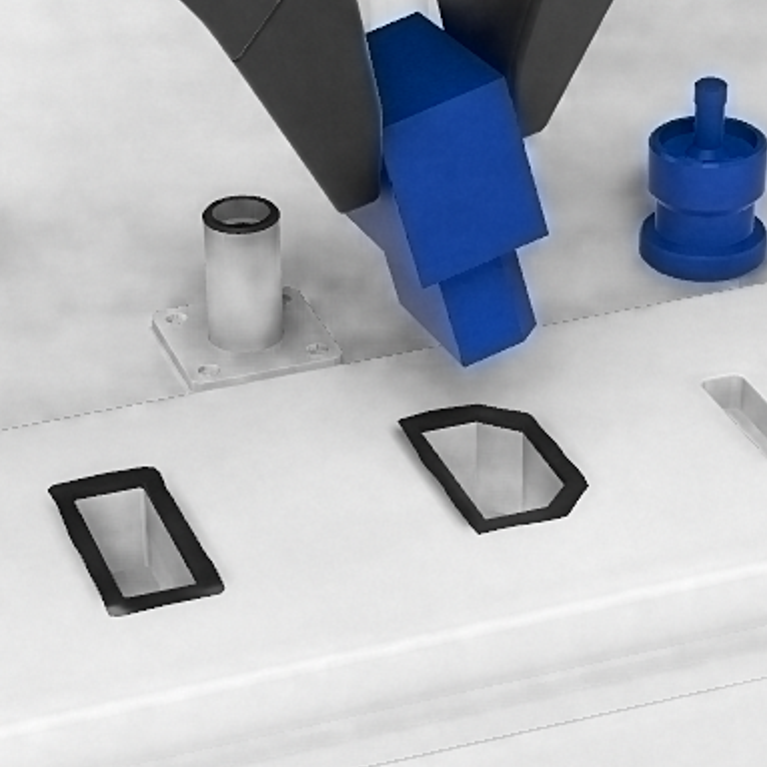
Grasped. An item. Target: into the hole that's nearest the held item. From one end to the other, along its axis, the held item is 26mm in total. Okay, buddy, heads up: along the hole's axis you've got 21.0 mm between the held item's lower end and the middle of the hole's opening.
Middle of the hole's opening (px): [497, 462]
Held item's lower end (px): [470, 317]
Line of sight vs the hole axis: 58°
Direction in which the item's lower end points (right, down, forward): [0.30, 0.83, 0.47]
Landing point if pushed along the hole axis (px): [469, 509]
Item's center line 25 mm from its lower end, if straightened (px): [472, 68]

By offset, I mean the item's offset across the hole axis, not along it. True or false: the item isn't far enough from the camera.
True

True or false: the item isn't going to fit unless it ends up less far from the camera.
False

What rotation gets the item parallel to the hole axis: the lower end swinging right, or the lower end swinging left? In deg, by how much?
Left, 15°

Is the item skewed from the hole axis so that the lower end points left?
No
